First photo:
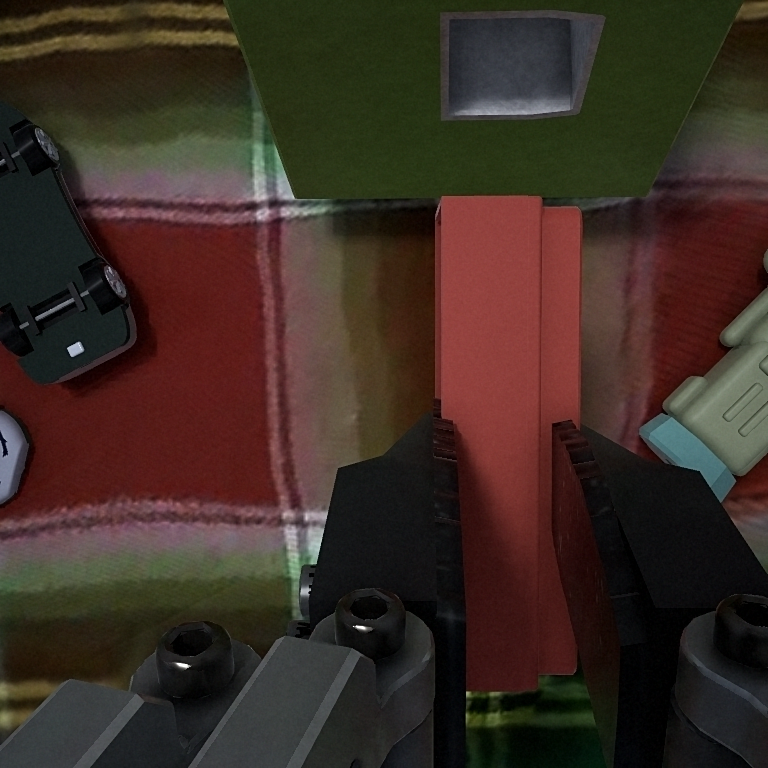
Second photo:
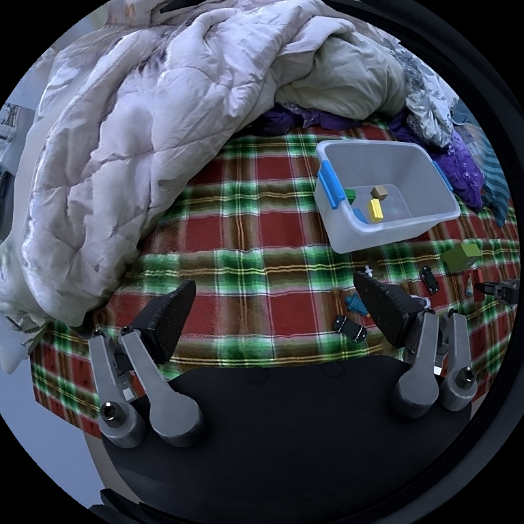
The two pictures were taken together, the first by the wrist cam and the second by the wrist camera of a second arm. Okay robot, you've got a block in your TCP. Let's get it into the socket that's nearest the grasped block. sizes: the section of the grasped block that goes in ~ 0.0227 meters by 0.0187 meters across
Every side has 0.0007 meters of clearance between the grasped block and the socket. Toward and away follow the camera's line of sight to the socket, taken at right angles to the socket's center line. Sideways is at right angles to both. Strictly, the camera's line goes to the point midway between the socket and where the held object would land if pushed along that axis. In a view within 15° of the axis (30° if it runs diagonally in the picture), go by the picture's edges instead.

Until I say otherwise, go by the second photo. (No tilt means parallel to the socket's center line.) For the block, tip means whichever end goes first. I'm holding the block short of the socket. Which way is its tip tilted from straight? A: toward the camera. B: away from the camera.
A
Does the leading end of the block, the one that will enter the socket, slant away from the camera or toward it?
toward
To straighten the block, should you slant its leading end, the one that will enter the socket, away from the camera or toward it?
away
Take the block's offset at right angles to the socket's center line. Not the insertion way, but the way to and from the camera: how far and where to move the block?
2.6 mm farther from the camera
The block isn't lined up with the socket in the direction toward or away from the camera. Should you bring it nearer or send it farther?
Farther
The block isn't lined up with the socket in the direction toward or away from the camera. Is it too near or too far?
Too near
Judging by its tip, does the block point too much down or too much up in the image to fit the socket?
up
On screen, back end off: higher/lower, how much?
Lower, 16°
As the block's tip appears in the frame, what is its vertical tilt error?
Tip tilted up
